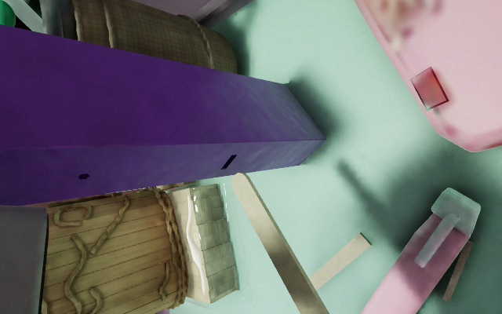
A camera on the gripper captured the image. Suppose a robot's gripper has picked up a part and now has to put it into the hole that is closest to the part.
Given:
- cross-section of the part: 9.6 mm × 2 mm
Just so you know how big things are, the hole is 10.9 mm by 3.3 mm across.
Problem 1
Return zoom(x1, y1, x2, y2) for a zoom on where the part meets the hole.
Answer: zoom(170, 130, 300, 260)
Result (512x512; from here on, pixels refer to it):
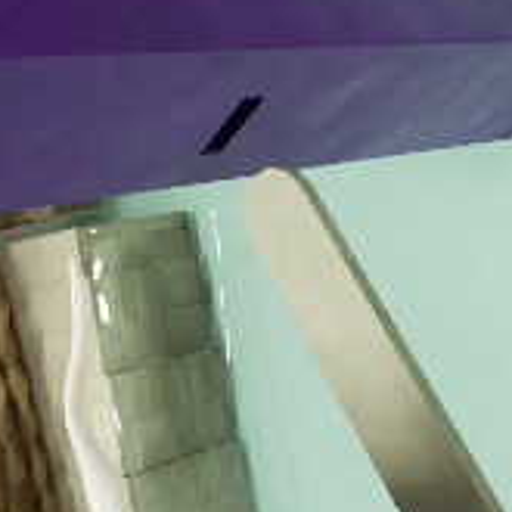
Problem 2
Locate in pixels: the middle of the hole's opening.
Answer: (231, 126)
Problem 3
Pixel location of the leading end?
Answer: (260, 175)
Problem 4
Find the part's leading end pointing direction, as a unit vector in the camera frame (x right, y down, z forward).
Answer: [-0.48, -0.78, 0.40]
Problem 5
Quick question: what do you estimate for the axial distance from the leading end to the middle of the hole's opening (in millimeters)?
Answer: 9 mm
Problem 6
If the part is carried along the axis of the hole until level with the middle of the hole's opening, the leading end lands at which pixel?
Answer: (223, 109)
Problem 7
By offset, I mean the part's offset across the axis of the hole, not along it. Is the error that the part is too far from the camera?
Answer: No
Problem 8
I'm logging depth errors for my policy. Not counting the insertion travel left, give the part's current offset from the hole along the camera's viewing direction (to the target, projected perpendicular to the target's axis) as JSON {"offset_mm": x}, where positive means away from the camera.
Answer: {"offset_mm": -5}
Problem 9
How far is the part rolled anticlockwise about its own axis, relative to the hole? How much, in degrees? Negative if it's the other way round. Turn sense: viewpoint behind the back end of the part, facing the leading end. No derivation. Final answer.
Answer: -5
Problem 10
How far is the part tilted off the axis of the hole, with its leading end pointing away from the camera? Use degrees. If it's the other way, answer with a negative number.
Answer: 0
